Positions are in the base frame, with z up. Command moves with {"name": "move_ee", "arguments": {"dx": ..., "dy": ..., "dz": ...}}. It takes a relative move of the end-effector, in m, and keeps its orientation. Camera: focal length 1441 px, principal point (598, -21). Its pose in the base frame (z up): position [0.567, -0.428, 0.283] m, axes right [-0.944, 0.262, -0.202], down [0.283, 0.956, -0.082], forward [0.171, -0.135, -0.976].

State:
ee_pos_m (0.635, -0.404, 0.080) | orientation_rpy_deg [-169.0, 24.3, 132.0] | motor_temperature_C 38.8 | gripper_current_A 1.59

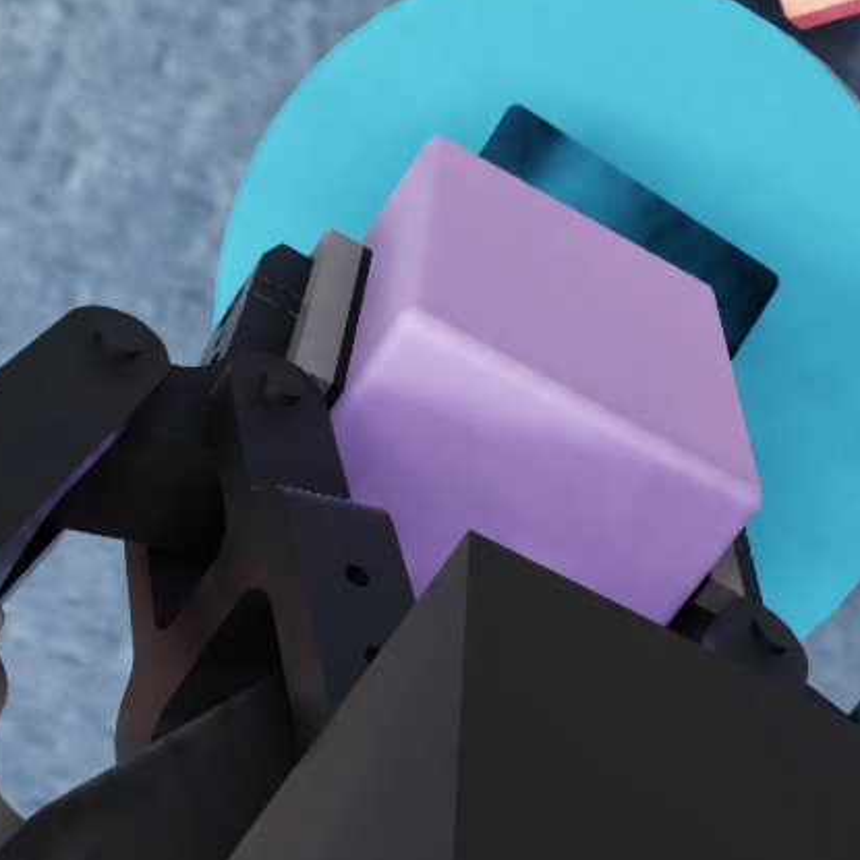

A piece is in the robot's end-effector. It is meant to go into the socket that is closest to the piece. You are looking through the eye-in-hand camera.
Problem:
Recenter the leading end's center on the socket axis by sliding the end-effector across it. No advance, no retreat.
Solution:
{"name": "move_ee", "arguments": {"dx": -0.004, "dy": 0.003, "dz": 0.000}}
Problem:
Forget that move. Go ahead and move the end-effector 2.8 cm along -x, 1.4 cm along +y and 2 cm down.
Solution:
{"name": "move_ee", "arguments": {"dx": -0.028, "dy": 0.014, "dz": -0.020}}
